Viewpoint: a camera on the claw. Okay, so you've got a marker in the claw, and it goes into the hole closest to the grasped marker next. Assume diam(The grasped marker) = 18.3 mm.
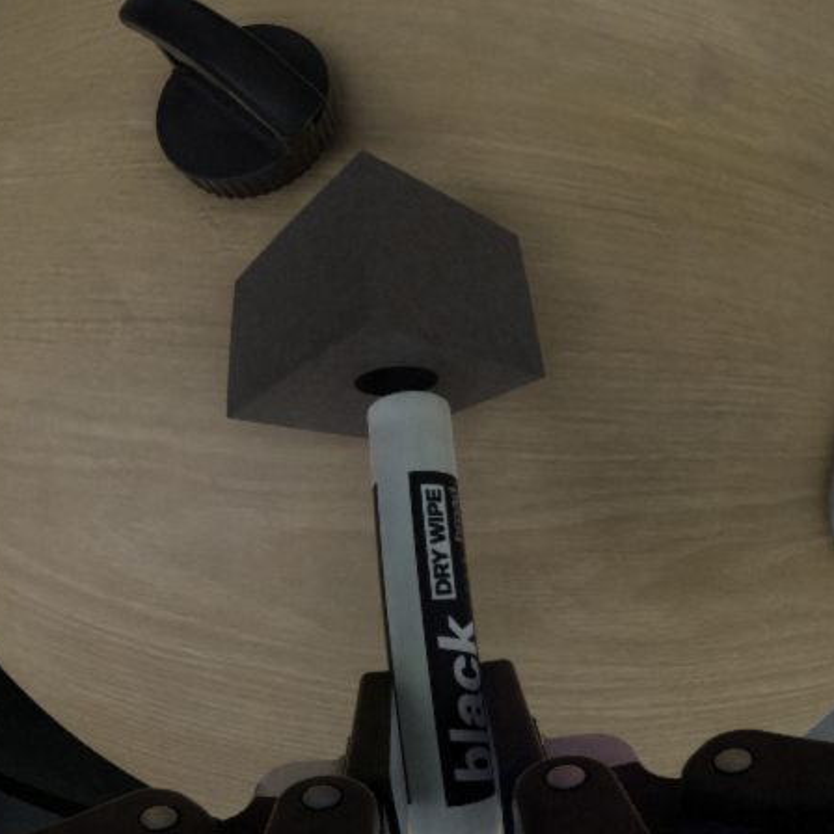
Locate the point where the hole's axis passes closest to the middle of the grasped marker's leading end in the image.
(398, 411)
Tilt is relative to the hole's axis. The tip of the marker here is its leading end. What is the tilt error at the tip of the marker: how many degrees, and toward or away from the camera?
10° away from the camera
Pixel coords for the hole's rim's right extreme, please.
(439, 379)
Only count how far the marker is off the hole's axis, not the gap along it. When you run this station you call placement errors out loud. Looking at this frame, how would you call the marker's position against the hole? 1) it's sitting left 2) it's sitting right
2
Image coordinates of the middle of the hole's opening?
(396, 382)
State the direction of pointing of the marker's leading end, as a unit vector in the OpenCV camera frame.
[-0.11, -0.85, 0.52]
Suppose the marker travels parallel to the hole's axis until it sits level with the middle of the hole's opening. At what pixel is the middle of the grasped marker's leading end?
(406, 381)
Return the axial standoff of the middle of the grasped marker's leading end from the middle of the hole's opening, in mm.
6.9 mm
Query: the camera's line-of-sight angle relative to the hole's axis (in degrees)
70°
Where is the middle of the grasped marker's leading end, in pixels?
(408, 410)
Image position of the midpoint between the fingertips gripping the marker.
(440, 709)
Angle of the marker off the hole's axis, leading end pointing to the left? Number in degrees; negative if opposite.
0
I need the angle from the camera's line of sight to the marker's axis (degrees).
62°
